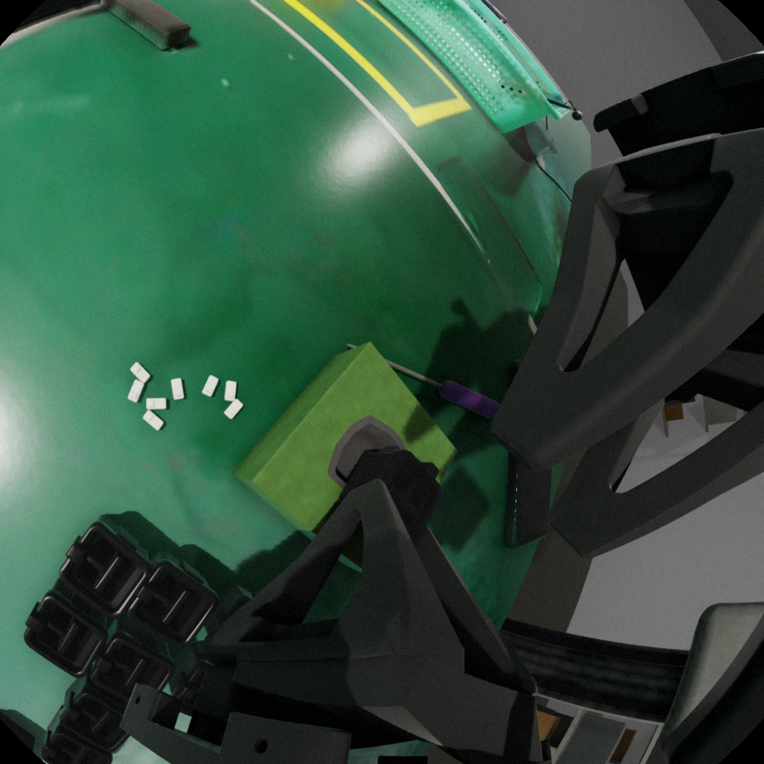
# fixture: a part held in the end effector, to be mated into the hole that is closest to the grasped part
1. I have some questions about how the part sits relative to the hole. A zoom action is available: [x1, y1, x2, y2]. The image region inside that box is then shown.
[240, 340, 500, 600]
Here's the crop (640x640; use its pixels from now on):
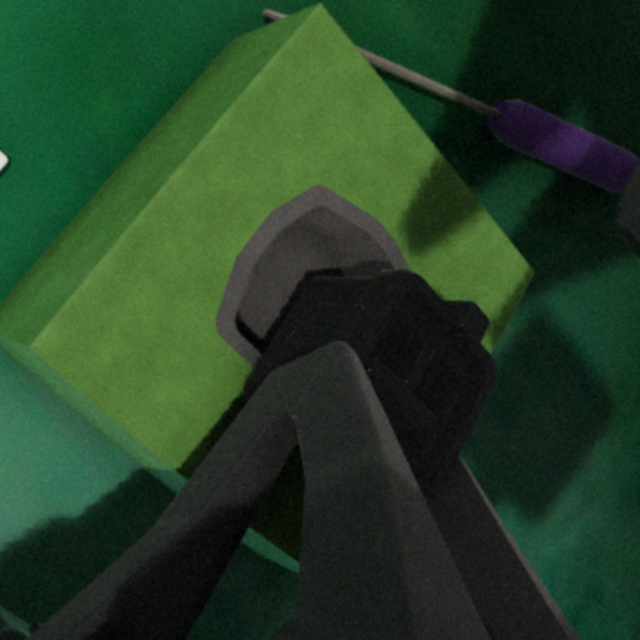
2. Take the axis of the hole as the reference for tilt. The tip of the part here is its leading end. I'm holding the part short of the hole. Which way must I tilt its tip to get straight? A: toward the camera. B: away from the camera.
B
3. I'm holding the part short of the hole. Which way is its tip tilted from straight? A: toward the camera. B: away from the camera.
A
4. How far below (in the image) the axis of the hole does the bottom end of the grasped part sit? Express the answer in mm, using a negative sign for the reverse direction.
11.2
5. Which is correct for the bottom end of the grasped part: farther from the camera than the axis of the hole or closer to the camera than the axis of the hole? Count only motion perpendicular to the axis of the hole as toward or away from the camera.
closer
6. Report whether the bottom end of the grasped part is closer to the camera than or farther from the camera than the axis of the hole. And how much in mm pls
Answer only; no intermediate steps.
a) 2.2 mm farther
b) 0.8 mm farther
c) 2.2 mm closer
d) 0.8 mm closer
d
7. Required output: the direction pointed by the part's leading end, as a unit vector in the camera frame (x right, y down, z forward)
[-0.66, 0.14, 0.73]
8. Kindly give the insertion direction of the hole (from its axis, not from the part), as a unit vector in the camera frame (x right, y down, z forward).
[-0.61, 0.15, 0.78]
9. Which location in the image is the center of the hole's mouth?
[329, 313]
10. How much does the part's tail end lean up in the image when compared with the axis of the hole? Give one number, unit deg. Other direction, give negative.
1
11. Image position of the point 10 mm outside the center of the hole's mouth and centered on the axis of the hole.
[364, 315]
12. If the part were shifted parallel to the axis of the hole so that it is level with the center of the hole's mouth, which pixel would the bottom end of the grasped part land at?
[318, 374]
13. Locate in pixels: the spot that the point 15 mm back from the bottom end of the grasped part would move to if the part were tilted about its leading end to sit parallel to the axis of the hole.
[378, 384]
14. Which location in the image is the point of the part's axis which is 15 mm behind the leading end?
[383, 384]
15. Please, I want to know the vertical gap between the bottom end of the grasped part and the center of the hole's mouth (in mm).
1.8
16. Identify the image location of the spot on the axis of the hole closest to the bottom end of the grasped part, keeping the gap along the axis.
[335, 313]
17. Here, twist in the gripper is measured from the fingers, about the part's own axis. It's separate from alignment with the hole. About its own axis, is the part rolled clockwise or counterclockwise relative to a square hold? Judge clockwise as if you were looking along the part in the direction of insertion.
counterclockwise
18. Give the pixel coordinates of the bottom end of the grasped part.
[324, 375]
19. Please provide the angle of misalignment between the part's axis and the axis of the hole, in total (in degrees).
4
